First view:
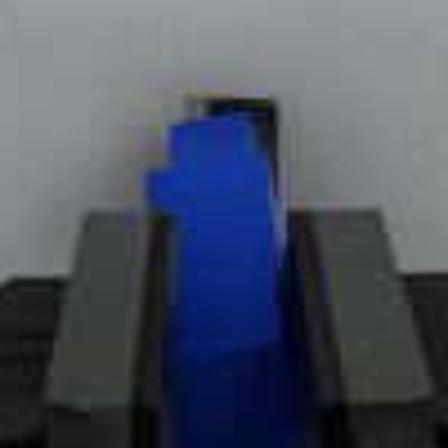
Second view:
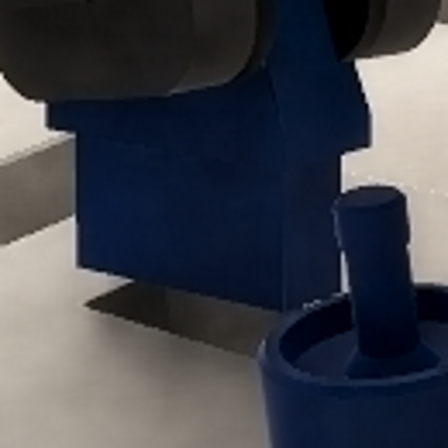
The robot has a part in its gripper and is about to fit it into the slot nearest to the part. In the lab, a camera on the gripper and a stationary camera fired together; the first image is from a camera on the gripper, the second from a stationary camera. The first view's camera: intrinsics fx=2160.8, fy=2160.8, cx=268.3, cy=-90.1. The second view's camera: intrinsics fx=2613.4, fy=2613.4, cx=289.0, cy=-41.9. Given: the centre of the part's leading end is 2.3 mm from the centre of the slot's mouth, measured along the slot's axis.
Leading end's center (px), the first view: (229, 218)
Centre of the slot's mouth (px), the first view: (232, 206)
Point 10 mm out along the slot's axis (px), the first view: (212, 268)
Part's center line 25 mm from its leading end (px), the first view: (232, 397)
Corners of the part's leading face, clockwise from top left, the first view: (170, 123), (248, 111), (286, 309), (210, 320)
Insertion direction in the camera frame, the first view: [0.14, -0.35, 0.92]
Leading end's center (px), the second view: (206, 279)
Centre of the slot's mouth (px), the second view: (212, 311)
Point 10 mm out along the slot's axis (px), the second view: (191, 173)
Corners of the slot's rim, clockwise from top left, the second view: (80, 304), (161, 266), (351, 319), (269, 361)
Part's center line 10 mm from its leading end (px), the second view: (205, 135)
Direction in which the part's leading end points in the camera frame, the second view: [0.00, 0.99, 0.15]
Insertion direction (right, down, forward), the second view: [0.13, 0.96, 0.25]
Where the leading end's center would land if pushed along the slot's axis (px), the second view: (211, 310)
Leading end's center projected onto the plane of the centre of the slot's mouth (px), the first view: (233, 204)

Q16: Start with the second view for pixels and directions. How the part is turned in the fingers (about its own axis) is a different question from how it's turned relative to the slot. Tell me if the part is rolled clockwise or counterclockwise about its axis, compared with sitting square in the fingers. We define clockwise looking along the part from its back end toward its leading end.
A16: Counterclockwise

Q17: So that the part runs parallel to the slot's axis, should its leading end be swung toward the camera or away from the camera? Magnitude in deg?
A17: Away, 5.5°

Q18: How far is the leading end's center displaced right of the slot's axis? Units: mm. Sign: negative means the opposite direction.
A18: 0.0

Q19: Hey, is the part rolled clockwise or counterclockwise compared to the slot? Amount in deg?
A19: Counterclockwise, 8.5°

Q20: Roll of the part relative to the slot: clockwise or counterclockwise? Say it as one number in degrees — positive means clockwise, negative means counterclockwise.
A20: -8.5
